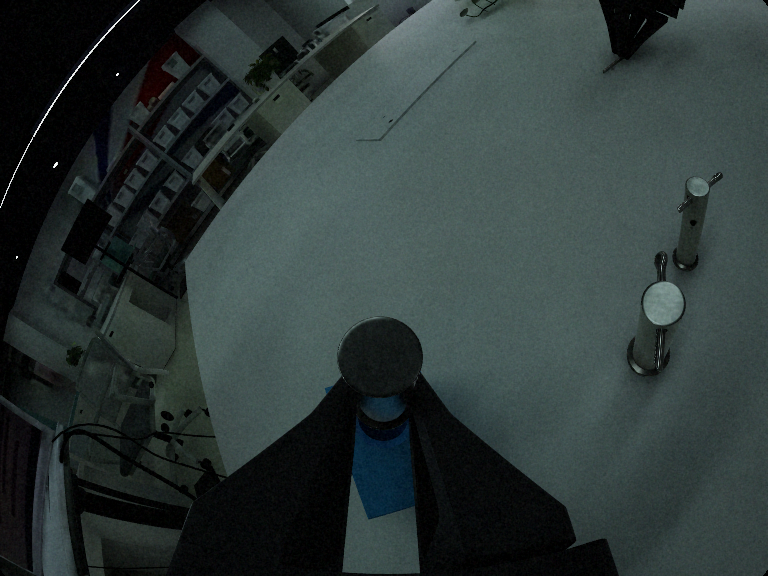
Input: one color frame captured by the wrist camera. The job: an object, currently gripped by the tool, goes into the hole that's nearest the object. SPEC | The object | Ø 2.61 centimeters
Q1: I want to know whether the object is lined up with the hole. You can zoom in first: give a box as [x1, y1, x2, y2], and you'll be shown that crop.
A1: [320, 310, 470, 460]
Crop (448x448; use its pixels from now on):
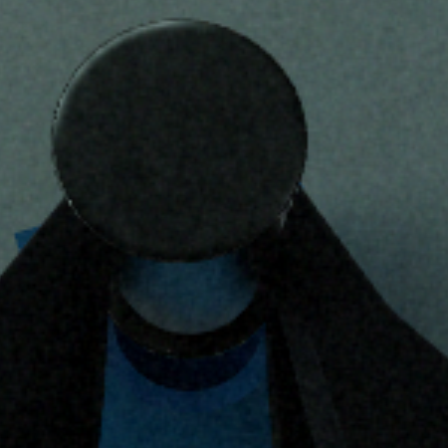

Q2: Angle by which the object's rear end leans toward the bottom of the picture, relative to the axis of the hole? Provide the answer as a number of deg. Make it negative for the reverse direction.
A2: -7

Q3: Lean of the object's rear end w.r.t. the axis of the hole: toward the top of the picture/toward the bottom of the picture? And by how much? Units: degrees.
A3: Up, 7°

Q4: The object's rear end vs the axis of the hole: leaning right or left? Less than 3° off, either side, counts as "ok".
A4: ok

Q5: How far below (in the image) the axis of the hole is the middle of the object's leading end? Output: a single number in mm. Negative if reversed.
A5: -8

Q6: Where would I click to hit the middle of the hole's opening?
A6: x=190, y=323

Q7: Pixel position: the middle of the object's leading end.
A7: x=189, y=266

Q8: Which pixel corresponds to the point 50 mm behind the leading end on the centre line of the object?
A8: x=182, y=180

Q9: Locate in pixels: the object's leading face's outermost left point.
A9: x=95, y=265

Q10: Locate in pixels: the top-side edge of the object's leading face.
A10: x=189, y=176

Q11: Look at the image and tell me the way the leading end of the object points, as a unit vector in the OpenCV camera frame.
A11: [0.01, 0.47, 0.88]

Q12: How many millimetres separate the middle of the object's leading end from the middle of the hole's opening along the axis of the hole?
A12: Hard to tell when looking along the axis: roughly 5 to 21 mm. A side view would help.

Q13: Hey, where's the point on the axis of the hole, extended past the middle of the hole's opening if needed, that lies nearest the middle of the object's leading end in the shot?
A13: x=190, y=326

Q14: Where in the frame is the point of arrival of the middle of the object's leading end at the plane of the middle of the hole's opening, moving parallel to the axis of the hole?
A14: x=189, y=269
